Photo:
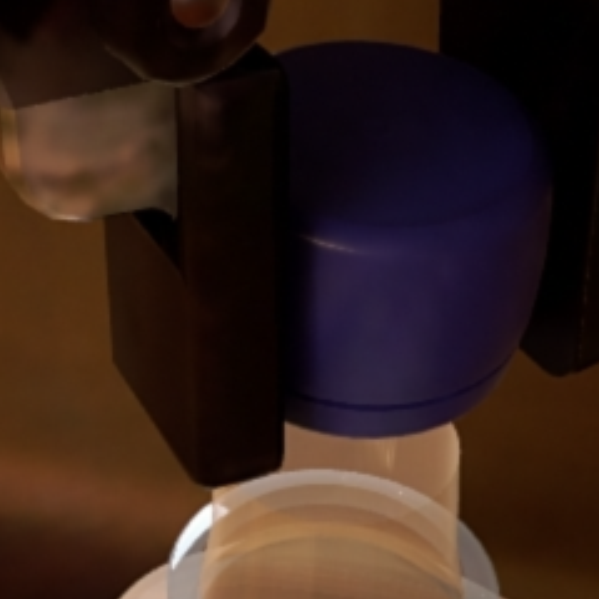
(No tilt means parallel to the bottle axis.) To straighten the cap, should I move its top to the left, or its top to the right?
Top to the left

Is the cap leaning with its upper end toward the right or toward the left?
Its upper end is leaning toward the right.

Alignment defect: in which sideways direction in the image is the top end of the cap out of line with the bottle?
Right

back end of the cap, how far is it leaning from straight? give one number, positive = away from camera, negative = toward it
-9°

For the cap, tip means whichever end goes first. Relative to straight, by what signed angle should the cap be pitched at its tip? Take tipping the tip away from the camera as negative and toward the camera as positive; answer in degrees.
+9°

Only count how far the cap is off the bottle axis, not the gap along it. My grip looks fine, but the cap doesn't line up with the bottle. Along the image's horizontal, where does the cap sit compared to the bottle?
To the right of it.

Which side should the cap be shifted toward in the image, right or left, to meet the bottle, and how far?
Left, 1 mm
